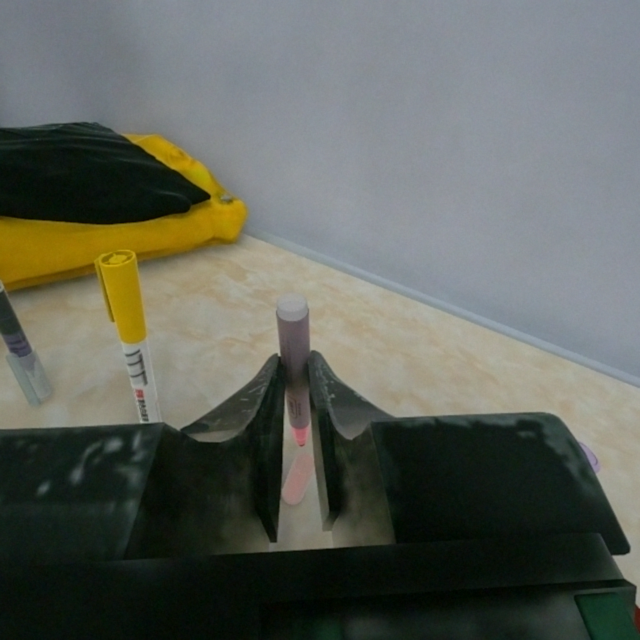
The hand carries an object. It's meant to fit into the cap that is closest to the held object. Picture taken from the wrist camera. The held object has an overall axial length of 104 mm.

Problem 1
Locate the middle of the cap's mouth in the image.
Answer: (304, 463)
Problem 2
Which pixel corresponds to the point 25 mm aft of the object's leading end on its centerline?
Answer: (299, 421)
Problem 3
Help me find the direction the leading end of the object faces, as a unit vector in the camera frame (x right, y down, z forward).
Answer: [0.00, 0.74, 0.67]
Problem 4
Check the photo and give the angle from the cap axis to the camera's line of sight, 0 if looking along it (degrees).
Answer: 27
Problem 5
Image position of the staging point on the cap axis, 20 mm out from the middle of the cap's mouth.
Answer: (312, 445)
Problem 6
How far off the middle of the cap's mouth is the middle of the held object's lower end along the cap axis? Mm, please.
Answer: 1.9 mm
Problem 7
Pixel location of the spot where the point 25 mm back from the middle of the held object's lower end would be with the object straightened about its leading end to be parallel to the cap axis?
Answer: (310, 421)
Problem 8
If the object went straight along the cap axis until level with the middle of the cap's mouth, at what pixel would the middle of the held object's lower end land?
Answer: (300, 446)
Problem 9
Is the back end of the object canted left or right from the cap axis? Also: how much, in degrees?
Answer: 11° left
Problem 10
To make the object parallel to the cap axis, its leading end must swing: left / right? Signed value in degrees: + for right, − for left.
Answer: -11
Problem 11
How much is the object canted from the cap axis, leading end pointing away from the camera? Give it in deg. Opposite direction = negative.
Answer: 5
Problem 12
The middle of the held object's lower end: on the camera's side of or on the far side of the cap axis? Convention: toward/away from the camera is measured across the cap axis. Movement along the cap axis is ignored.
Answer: far side
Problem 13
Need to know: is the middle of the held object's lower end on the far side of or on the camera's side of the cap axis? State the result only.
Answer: far side
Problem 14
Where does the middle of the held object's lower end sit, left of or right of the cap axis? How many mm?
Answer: 5.4 mm left
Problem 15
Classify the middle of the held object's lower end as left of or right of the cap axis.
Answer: left
